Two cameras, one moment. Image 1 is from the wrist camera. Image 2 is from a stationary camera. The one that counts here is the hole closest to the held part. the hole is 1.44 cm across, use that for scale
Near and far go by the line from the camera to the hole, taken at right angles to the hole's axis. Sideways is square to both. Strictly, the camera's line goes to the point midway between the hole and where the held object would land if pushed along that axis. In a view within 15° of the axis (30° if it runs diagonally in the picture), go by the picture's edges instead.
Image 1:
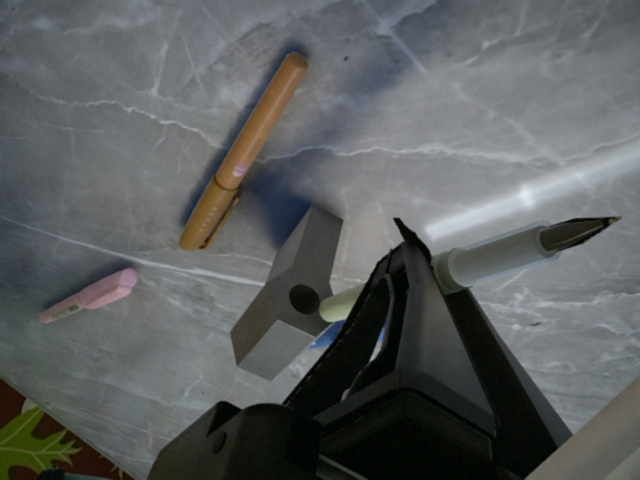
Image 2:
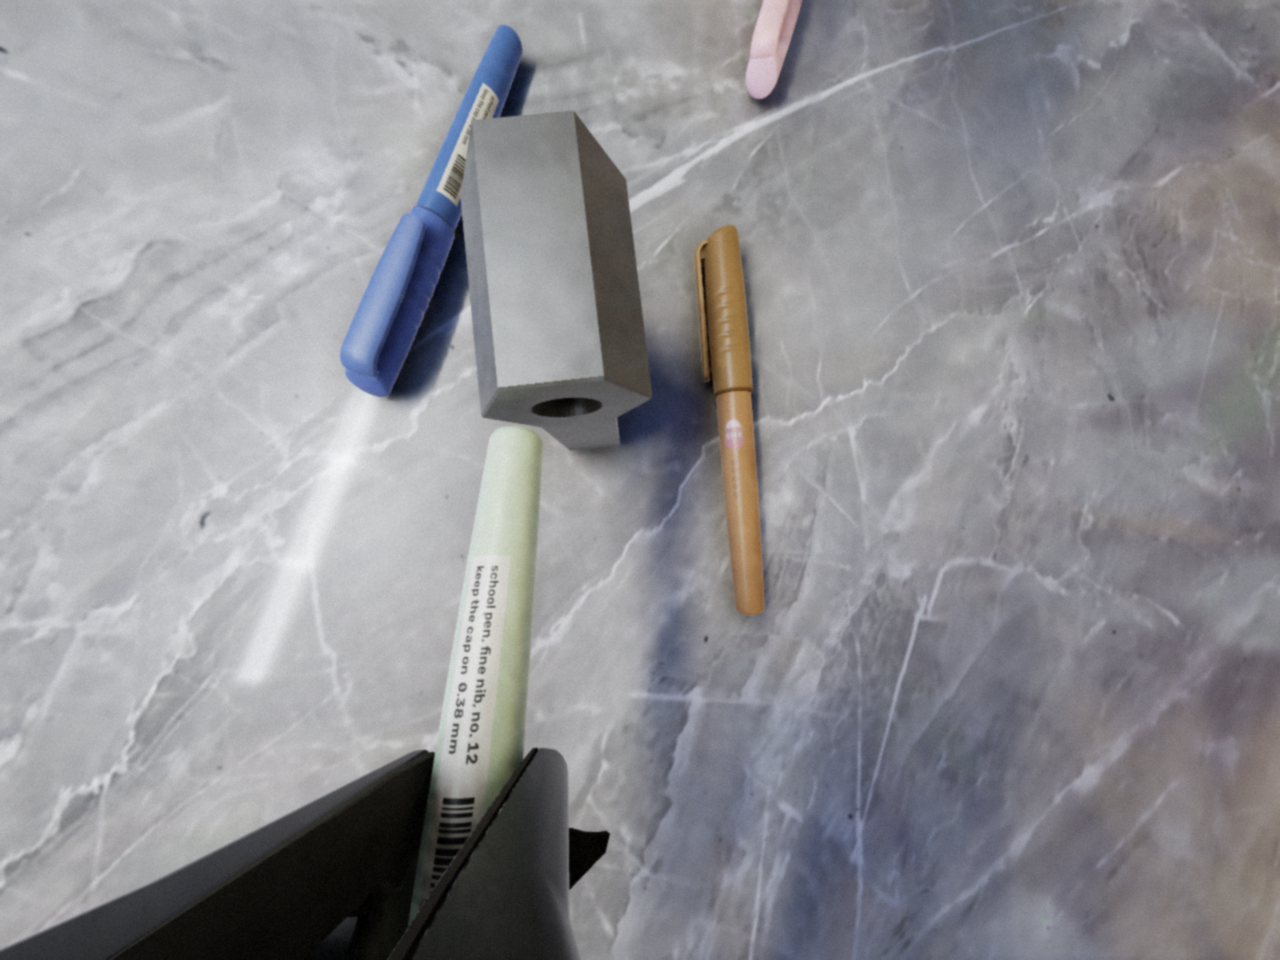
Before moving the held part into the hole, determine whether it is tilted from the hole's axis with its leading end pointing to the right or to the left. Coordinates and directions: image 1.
left
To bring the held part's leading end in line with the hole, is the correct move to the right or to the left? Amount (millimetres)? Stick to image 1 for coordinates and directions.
10.2 mm left
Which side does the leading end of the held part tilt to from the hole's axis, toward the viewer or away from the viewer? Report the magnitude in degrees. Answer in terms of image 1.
15 degrees away
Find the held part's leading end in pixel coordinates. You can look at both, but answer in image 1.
(327,310)
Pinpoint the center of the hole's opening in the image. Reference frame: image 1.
(304,299)
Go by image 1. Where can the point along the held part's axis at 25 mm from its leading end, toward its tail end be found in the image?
(359,300)
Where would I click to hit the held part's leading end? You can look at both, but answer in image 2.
(517,434)
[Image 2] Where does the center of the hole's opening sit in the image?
(567,408)
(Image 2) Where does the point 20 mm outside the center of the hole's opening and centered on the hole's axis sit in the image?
(578,506)
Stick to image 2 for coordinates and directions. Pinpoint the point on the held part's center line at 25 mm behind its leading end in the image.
(502,566)
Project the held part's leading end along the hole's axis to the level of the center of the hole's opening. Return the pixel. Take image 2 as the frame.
(515,408)
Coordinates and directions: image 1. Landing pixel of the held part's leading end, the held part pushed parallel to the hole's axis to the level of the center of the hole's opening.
(322,316)
